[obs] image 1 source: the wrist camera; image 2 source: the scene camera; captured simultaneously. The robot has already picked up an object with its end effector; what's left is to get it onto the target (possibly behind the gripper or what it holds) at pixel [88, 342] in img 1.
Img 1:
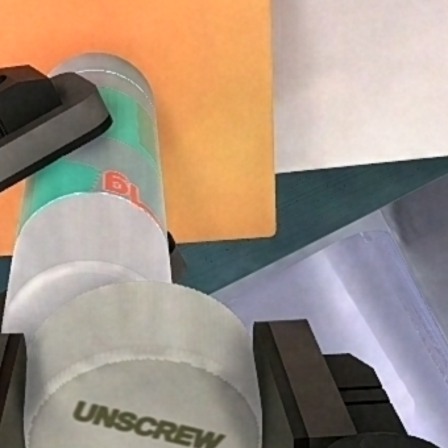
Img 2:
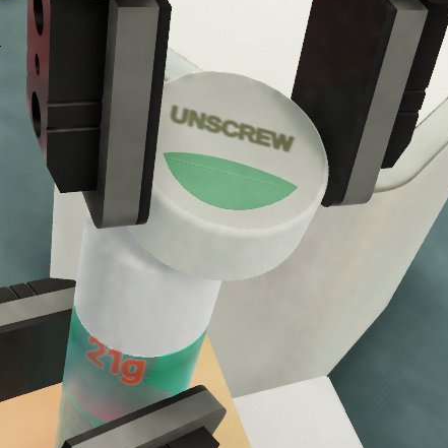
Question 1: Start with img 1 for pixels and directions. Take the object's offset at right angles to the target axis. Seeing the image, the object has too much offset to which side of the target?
The right
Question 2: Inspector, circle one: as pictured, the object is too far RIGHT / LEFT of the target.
Right
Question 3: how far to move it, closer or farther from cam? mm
closer, 1.5 mm
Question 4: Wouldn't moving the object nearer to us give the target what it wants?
Yes
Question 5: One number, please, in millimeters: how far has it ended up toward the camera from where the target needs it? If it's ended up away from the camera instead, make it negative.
-1.5 mm
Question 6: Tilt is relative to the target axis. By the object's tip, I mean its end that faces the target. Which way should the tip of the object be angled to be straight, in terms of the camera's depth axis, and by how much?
Away from the camera, 10°
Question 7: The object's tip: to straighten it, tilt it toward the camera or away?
Away, by 10°.
